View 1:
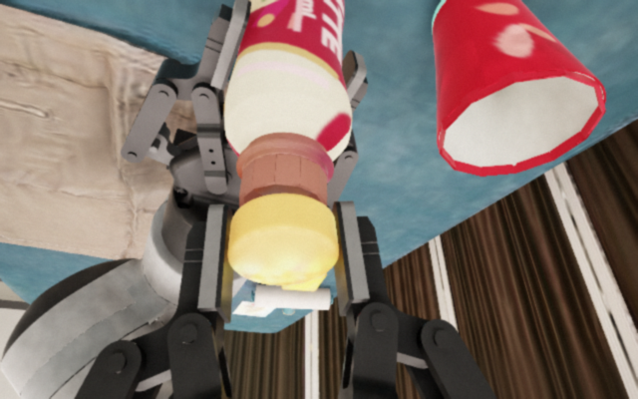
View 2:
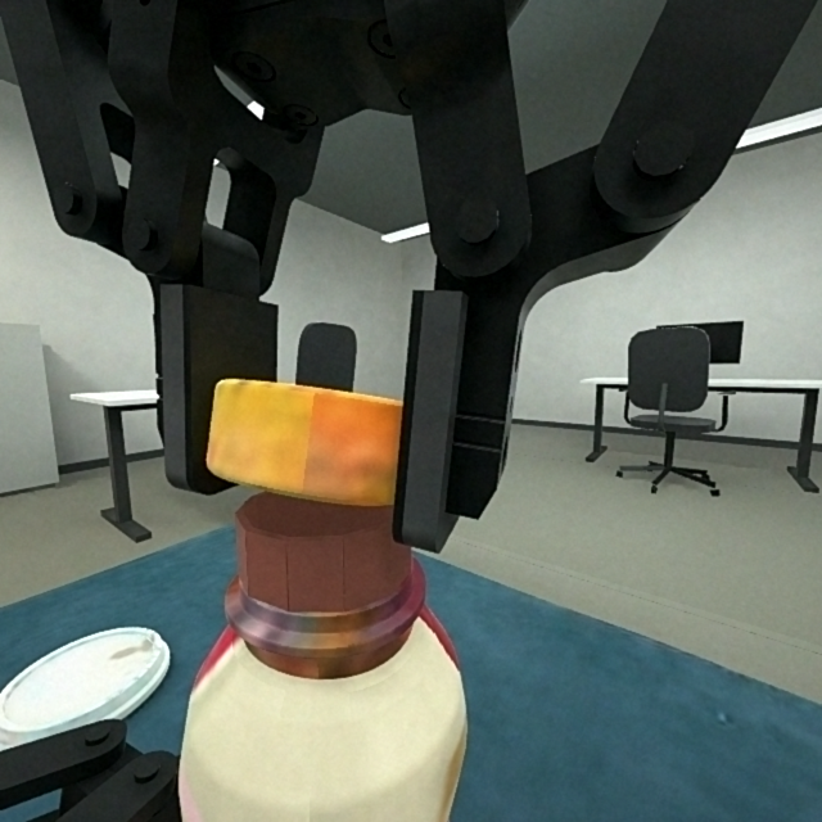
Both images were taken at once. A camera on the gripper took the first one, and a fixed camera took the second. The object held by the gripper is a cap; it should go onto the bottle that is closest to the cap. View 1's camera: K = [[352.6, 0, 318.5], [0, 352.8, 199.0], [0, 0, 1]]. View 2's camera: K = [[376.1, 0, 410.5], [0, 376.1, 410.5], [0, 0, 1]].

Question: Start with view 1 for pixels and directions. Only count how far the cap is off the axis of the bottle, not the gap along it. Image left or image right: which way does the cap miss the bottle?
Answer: Image right
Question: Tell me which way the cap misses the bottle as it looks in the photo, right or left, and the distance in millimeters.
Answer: Right, 1.1 millimeters
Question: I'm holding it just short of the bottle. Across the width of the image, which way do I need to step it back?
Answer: To the left.
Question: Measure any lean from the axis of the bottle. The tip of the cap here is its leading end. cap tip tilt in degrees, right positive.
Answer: -5
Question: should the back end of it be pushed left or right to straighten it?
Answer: left
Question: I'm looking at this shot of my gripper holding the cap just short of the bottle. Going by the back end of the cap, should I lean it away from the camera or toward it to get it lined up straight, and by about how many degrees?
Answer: Away from the camera, 10°
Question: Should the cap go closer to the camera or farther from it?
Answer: Closer
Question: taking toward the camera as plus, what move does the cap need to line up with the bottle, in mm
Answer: +2.8 mm
